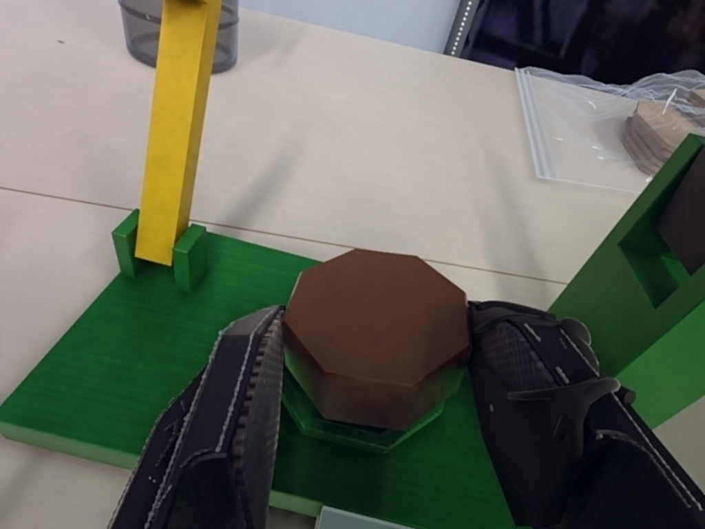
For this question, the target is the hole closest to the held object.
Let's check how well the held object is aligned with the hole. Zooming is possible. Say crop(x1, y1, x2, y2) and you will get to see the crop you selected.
crop(140, 159, 510, 529)
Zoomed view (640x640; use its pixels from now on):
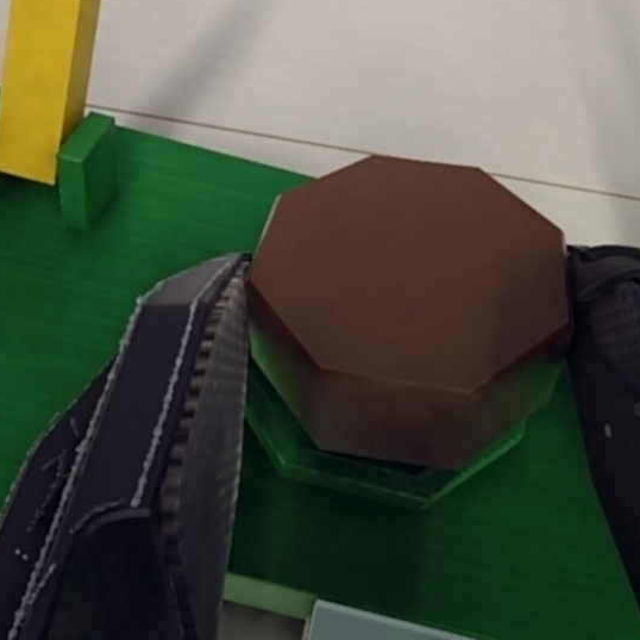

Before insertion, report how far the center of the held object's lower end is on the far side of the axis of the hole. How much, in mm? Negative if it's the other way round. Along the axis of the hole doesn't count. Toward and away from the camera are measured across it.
-8.0

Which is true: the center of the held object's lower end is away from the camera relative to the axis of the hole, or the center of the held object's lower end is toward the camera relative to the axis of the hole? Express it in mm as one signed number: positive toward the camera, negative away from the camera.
8.0

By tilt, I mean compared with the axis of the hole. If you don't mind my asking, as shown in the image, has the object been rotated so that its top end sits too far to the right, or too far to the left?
Its top end sits 10° too far to the left.

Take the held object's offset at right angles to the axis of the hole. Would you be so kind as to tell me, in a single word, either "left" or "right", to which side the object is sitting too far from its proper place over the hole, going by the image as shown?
right

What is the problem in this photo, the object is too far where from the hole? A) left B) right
B
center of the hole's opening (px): (380, 338)
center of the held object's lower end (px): (404, 332)
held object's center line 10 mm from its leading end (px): (408, 290)
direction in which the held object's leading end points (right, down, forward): [-0.03, 0.77, 0.64]
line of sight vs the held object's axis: 38°
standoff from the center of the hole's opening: 14.2 mm
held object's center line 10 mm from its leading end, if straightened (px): (420, 293)
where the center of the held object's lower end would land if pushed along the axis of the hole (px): (384, 381)
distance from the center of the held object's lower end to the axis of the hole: 8.7 mm
